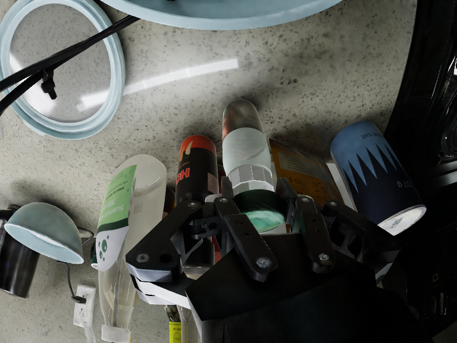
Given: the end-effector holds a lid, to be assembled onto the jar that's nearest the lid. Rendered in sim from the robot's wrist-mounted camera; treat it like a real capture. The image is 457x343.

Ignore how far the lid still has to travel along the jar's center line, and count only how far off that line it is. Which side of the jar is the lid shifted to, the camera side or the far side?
The far side, 6.5 mm.
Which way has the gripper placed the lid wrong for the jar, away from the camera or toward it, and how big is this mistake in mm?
Away from the camera, 6.5 mm.
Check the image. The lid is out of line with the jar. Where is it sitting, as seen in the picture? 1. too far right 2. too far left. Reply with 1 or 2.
1
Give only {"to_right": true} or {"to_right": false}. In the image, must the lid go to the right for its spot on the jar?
{"to_right": false}
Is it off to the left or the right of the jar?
right
